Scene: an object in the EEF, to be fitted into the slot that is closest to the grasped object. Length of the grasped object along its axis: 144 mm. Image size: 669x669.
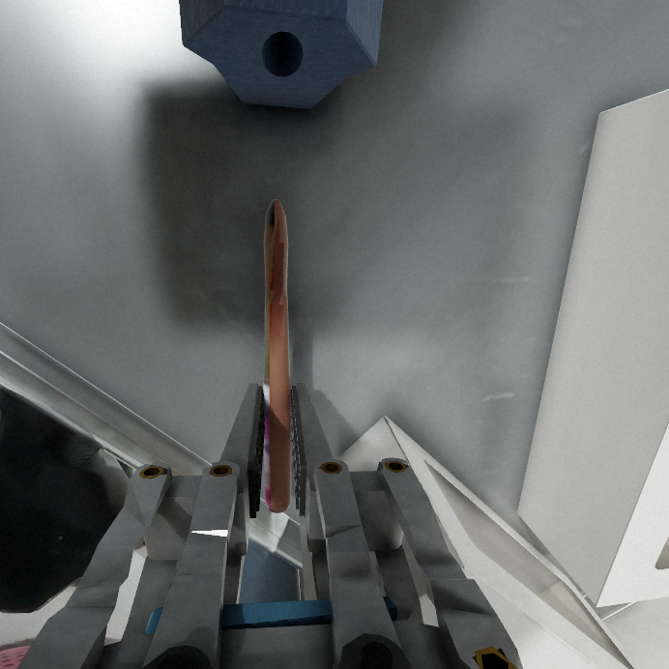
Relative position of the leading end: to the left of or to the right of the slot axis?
Left
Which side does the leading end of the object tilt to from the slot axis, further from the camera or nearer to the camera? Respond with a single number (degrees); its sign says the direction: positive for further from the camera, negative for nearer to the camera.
4
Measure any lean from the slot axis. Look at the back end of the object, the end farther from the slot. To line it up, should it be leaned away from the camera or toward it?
Away
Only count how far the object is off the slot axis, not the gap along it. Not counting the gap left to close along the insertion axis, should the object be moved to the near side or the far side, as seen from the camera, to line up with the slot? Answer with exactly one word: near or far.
near
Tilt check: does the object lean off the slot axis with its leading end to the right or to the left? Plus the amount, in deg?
1° left
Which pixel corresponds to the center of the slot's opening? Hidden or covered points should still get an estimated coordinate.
[282, 57]
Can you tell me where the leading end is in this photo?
[275, 201]
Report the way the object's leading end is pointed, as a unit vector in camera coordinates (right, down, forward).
[0.02, -0.92, -0.40]
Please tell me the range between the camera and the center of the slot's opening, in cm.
16.2 cm
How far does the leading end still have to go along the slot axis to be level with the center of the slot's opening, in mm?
39.1 mm
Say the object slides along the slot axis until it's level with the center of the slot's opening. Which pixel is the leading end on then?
[276, 70]
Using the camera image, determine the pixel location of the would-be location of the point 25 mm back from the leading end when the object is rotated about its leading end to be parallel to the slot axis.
[274, 270]
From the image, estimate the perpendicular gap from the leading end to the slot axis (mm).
11.7
